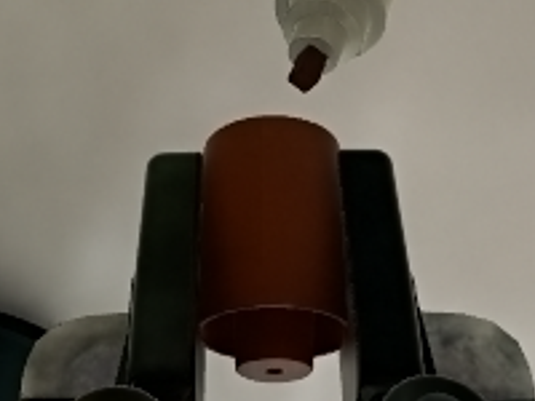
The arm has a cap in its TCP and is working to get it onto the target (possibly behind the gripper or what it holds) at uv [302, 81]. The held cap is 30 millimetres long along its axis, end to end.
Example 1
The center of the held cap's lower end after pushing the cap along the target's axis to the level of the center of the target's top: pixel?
(299, 81)
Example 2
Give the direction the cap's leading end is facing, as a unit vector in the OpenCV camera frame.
[0.01, -0.84, 0.54]
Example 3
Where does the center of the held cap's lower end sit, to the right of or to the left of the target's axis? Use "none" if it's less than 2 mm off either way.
none
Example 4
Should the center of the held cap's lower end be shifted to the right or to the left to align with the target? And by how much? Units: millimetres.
Right, 0.4 mm
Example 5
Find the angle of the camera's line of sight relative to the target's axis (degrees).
41°
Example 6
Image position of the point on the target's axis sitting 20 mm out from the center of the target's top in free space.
(265, 175)
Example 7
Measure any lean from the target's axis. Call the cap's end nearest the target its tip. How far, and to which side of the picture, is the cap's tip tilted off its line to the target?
19° to the left
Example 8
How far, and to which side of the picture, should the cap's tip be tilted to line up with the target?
19° to the right
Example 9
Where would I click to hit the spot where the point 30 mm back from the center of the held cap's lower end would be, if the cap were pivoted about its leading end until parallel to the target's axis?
(201, 324)
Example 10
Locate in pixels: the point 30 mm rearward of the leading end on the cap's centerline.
(274, 369)
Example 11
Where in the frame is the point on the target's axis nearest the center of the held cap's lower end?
(274, 150)
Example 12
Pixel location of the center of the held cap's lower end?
(271, 150)
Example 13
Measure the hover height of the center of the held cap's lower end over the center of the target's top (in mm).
15.1 mm
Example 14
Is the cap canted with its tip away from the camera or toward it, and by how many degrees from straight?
Tip toward the camera, 13°
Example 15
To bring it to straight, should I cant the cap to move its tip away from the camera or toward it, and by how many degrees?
Tip away from the camera, 13°
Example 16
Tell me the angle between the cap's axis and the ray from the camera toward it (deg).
60°
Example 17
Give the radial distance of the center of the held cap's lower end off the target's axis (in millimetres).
0.4 mm
